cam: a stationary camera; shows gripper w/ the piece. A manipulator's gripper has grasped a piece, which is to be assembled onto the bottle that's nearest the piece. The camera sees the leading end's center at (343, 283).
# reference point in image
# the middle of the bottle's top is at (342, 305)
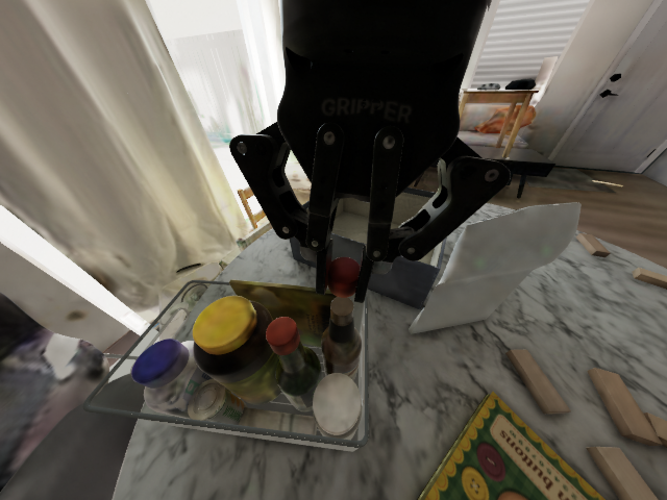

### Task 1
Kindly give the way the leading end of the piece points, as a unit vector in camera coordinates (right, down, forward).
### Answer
[-0.03, 0.66, 0.75]
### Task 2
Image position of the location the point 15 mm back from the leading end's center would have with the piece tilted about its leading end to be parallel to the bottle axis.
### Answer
(343, 271)
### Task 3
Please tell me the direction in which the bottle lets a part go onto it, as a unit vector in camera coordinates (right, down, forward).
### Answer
[0.02, 0.75, 0.66]
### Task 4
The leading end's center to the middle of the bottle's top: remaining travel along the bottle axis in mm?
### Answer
31.8 mm
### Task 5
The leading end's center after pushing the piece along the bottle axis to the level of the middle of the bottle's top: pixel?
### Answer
(342, 305)
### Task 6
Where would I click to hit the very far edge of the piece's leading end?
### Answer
(343, 270)
